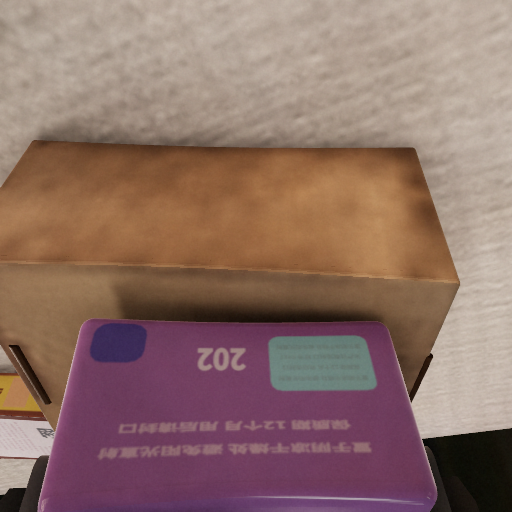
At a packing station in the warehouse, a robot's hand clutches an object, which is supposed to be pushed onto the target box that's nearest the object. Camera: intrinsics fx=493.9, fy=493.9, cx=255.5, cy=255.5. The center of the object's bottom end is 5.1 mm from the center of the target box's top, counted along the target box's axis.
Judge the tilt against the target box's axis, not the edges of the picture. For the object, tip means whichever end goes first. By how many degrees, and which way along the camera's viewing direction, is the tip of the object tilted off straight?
3° away from the camera
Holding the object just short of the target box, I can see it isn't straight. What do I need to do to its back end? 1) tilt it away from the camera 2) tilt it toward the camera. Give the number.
1
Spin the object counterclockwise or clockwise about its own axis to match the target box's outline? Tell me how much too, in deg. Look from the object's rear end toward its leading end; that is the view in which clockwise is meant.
counterclockwise, 1°
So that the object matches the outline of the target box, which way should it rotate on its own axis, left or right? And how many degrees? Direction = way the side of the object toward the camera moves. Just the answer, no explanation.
left, 1°
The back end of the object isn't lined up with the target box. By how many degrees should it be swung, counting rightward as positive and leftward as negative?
-5°
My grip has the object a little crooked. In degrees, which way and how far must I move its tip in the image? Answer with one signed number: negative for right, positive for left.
-5°
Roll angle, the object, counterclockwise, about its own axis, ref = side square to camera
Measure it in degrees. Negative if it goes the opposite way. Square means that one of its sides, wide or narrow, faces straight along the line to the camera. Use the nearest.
+1
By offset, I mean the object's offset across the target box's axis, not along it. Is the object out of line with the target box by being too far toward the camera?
Yes
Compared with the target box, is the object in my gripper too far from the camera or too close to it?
It's too close to the camera.
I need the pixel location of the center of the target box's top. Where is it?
(213, 382)
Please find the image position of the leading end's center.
(238, 387)
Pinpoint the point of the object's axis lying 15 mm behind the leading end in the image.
(238, 441)
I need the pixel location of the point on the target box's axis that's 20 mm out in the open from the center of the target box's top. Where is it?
(203, 452)
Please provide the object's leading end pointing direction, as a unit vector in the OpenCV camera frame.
[-0.03, -0.67, 0.74]
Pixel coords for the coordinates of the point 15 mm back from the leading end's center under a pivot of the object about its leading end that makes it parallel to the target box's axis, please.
(232, 442)
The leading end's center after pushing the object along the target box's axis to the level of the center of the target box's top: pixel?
(239, 370)
